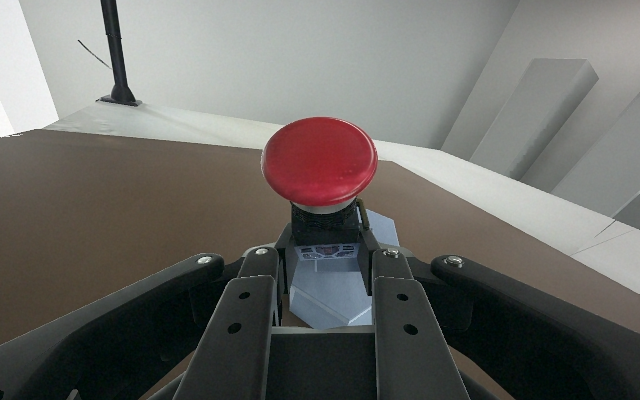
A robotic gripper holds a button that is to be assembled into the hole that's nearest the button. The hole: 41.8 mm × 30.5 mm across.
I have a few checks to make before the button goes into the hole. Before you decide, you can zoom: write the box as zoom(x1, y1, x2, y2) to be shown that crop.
zoom(220, 110, 420, 310)
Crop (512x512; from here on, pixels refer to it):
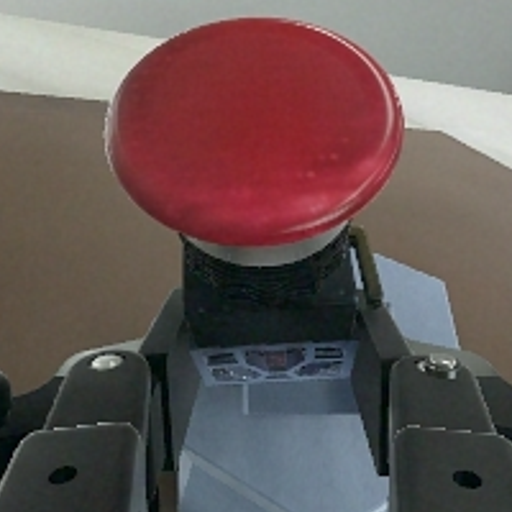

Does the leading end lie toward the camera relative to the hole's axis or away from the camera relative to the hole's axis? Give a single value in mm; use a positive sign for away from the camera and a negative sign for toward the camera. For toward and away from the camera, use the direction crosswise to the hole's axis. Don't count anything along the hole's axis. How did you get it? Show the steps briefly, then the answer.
Leading end at (274, 339), hole at (319, 355)
Gap along the axis ≈ 8.2 mm
Pushed straight in, it lands at (276, 352)
Its miss has a component of 3.5 px away from the camera
Scale that way ≈ 3.63 px/mm
Offset = 3.5 / 3.63 = 1.0 mm
Final answer: 1.0

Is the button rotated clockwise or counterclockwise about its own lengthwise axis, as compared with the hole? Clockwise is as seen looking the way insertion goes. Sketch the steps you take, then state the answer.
Across its leading end, its midline runs from (205, 344) to (345, 334)
Matched to the hole, that would run from (205, 341) to (345, 337)
So it's rolled about 2° counterclockwise
Final answer: Counterclockwise

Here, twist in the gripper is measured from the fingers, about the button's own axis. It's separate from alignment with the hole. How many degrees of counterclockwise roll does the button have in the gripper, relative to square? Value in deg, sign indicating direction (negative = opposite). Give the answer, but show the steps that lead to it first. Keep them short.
Across its leading end, its midline runs from (205, 344) to (345, 334)
Square in the fingers, that would run from (205, 342) to (345, 336)
So it's rolled about 2° counterclockwise
Final answer: 2
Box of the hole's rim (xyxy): [238, 300, 410, 415]
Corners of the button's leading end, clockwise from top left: (206, 303), (339, 294), (351, 379), (204, 388)
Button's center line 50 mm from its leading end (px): (258, 225)
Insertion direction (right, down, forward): [0.08, 0.58, 0.81]
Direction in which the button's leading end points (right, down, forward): [0.09, 0.56, 0.82]
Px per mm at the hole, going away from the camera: 3.7
